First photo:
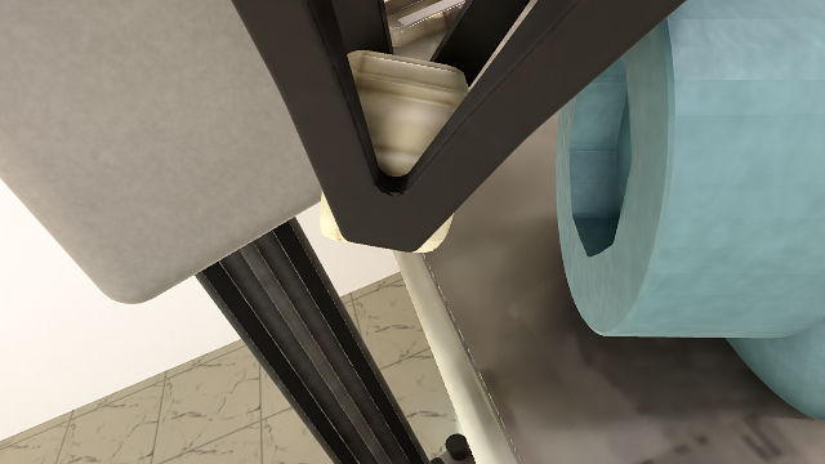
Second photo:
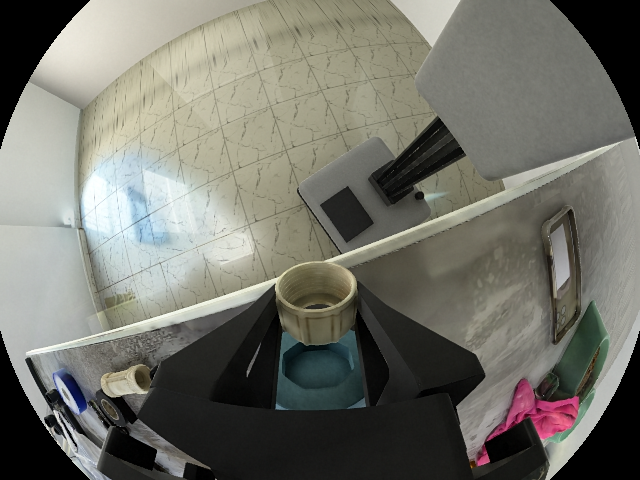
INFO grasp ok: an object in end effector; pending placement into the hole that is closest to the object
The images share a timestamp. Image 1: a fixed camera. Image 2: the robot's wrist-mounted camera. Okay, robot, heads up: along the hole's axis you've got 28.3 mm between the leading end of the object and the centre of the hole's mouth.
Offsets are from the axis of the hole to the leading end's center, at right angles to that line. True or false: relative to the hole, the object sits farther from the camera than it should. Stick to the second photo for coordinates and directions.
True
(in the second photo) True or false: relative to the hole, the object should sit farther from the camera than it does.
False
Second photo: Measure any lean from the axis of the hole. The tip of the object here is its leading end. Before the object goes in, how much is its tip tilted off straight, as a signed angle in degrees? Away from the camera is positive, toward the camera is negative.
+11°
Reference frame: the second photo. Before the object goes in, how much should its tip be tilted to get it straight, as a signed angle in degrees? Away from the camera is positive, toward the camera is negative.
-11°
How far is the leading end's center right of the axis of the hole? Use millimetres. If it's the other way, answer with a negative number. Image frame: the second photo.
2
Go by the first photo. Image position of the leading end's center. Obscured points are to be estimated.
(453, 165)
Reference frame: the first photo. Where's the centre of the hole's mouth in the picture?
(594, 152)
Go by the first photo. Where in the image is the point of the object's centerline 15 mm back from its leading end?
(382, 153)
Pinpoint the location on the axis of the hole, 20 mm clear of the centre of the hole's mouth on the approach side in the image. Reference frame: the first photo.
(494, 152)
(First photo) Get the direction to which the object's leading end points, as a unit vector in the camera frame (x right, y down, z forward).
[0.99, 0.15, 0.08]
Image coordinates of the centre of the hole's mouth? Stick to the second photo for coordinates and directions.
(317, 361)
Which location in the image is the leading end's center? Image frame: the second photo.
(318, 319)
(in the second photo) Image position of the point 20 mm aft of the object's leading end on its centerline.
(316, 291)
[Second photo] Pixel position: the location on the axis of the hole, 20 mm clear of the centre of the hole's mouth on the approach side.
(315, 336)
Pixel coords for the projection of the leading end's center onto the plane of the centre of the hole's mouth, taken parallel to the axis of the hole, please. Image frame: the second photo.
(320, 356)
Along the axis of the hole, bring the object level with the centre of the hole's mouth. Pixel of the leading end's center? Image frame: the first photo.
(588, 165)
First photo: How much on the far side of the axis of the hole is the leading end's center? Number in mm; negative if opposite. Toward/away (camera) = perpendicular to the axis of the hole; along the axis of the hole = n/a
4
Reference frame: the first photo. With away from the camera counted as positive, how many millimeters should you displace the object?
-4 mm
